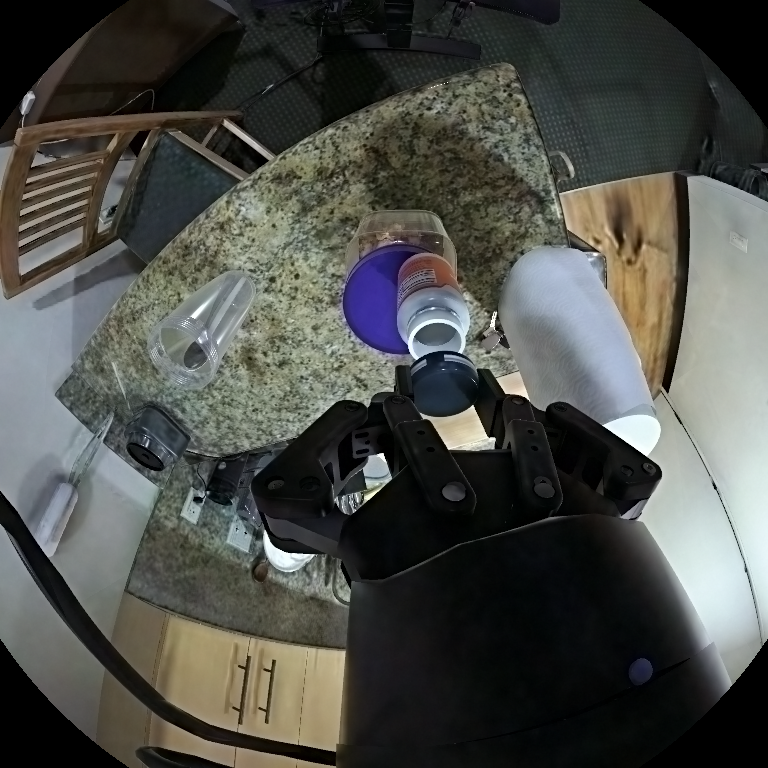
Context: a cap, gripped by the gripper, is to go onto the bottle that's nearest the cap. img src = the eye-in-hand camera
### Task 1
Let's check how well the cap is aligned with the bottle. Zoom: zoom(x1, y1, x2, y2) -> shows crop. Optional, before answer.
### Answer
zoom(380, 270, 530, 420)
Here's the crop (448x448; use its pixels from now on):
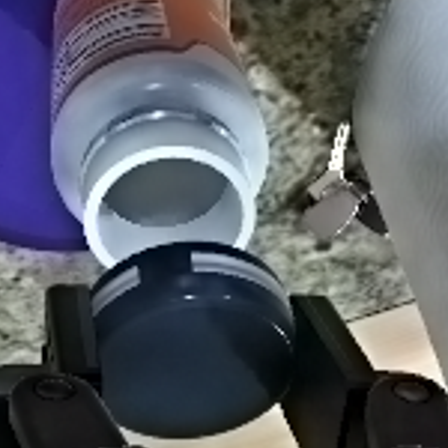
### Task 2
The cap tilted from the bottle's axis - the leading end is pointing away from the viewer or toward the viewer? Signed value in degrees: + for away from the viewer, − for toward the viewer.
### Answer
-5
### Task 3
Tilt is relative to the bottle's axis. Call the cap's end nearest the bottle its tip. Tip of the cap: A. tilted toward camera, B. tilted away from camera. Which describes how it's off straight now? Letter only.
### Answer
A
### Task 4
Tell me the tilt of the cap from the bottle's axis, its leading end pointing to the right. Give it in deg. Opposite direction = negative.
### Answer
-1
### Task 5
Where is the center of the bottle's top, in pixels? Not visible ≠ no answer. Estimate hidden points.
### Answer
(170, 220)
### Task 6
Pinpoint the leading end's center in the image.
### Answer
(184, 319)
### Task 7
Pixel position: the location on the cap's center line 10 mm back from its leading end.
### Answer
(190, 359)
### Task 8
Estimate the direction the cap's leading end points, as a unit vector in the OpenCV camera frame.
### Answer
[0.02, -0.73, 0.68]
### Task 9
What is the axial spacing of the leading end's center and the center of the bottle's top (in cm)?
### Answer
3.13 cm
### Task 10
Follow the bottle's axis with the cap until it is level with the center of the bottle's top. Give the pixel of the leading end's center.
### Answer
(170, 220)
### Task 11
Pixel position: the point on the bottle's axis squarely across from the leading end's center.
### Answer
(184, 319)
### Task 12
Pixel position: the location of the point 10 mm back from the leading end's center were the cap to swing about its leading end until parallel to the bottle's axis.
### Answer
(189, 356)
